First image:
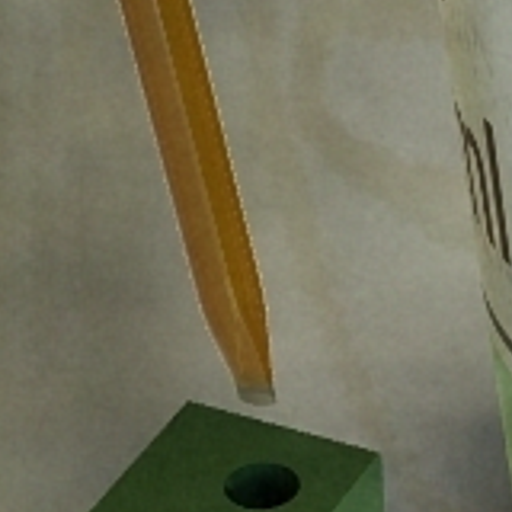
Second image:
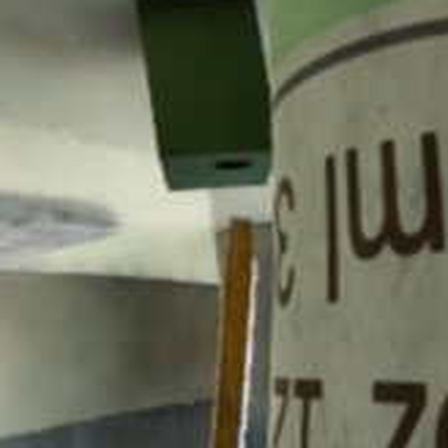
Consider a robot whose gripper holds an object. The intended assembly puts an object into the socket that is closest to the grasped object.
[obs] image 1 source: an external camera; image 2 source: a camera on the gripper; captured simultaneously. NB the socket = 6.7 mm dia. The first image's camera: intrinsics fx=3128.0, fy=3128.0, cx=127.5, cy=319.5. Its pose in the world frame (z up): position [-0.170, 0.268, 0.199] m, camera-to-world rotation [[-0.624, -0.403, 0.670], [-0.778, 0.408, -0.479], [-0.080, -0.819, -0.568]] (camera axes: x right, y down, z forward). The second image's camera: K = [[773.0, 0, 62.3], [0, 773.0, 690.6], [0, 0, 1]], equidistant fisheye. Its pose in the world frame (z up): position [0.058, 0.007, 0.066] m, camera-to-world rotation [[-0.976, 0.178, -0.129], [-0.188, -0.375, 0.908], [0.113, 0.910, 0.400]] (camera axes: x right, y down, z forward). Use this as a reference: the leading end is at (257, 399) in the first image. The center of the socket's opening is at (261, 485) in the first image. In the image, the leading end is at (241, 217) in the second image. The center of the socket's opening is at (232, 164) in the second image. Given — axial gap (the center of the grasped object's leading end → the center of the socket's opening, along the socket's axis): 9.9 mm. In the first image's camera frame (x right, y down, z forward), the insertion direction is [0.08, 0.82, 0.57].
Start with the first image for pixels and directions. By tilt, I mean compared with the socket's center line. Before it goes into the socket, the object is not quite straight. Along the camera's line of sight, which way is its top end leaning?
Away from the camera

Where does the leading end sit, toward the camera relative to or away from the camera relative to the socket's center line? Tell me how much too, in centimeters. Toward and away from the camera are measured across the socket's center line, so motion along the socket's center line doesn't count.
toward, 0.07 cm

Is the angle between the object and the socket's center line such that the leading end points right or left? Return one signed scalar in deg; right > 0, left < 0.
9

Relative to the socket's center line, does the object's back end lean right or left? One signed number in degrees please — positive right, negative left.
-9
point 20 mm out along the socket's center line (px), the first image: (248, 297)
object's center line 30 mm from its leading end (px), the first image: (179, 98)
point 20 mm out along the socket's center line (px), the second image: (244, 272)
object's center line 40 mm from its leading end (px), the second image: (227, 436)
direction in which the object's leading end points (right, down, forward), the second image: [0.02, -0.88, -0.47]
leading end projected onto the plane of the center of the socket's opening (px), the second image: (235, 165)
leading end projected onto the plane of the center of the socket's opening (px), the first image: (263, 490)
